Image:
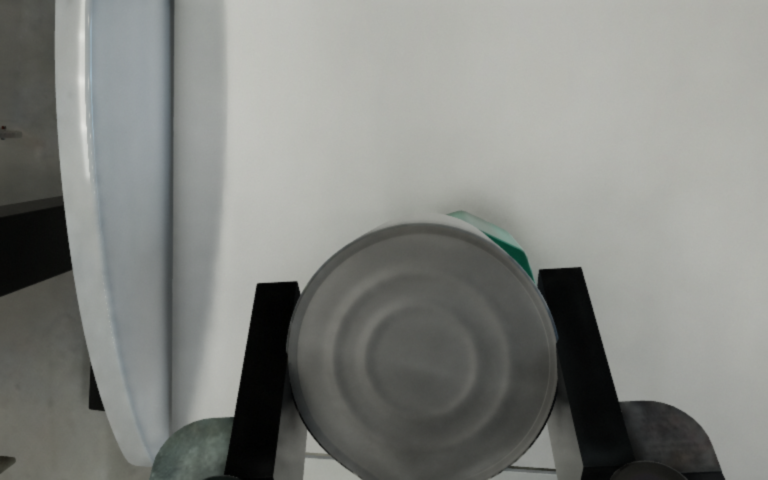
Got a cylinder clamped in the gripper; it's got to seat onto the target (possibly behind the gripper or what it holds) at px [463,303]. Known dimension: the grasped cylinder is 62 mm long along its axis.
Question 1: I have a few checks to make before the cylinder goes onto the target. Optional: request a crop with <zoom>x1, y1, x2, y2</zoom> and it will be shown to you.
<zoom>260, 90, 630, 460</zoom>
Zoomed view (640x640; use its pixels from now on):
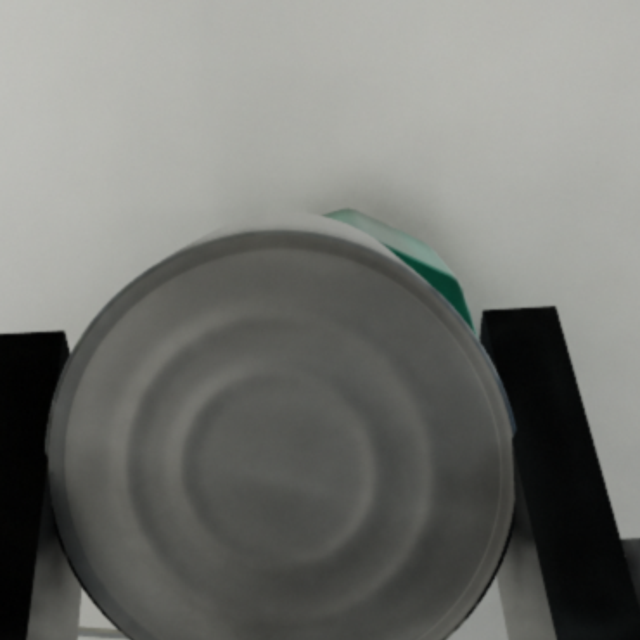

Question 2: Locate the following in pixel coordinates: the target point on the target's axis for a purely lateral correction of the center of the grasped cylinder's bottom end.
(357, 395)

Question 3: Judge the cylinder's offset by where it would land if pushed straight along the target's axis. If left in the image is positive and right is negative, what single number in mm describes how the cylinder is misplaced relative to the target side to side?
+9.9 mm

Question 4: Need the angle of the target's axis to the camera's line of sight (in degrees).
13

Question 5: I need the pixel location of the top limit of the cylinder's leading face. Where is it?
(288, 211)

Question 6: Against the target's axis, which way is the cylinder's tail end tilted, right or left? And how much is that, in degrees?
1° left

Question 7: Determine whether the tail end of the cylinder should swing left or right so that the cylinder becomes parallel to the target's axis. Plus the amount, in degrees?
1° right

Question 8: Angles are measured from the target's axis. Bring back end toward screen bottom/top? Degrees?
Toward screen bottom, 4°

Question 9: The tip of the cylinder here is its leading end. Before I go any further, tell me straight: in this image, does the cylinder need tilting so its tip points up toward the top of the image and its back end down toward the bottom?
Yes

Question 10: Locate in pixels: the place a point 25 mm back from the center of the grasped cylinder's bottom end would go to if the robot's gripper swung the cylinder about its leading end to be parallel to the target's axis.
(287, 413)

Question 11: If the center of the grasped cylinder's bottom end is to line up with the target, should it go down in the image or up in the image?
down

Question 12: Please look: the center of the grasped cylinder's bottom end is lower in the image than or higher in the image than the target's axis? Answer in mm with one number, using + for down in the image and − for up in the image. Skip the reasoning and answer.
-4.0

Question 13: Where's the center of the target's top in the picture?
(352, 370)

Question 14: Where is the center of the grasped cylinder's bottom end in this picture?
(287, 366)

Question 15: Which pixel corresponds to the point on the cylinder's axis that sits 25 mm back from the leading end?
(284, 398)

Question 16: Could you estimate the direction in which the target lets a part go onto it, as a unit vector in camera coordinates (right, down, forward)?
[0.06, -0.14, 0.99]

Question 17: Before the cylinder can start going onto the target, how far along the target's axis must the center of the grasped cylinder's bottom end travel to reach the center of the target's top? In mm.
Unclear when looking along the axis: about 0 to 18 mm. A look from the side would help.

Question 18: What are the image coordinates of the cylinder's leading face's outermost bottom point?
(285, 518)
